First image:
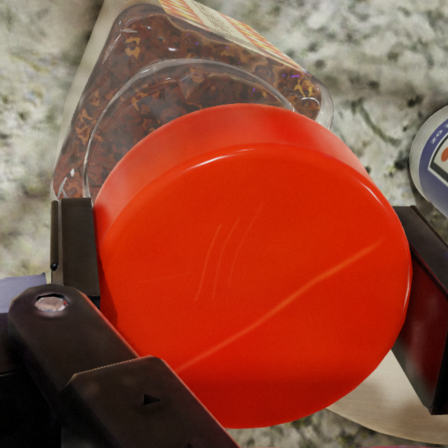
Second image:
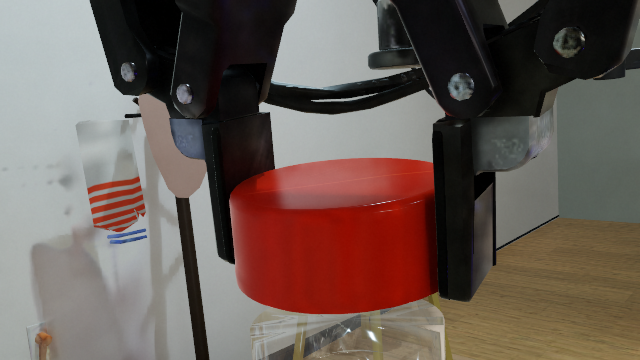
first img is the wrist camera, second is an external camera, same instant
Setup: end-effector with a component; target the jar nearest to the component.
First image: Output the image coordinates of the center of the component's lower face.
(231, 243)

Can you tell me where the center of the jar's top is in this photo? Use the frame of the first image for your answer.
(206, 202)

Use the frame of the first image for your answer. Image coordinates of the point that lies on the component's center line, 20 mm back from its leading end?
(250, 296)

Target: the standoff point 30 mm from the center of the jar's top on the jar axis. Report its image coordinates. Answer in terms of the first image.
(223, 258)

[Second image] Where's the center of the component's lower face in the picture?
(349, 264)

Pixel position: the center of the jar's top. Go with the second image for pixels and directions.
(346, 319)

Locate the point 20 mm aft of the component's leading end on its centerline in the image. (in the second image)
(342, 186)

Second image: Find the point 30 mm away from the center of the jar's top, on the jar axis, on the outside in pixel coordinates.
(338, 205)

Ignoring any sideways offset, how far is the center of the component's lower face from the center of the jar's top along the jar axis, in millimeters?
16 mm

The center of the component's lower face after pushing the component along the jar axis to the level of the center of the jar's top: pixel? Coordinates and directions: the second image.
(353, 325)

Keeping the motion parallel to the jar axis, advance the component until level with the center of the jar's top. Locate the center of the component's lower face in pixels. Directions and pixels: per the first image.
(222, 216)

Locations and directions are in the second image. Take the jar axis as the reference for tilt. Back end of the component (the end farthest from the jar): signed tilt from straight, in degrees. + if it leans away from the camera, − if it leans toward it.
-5°

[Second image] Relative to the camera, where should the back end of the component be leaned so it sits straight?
Away from the camera

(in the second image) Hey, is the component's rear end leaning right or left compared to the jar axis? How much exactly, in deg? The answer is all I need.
Left, 1°

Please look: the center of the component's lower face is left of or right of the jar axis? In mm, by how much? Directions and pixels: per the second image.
Right, 2 mm

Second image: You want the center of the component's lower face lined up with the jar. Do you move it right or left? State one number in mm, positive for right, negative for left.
-2

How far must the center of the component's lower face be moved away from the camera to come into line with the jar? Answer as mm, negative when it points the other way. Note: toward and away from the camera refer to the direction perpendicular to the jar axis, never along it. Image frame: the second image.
4

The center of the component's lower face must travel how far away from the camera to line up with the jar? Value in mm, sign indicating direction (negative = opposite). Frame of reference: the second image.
4
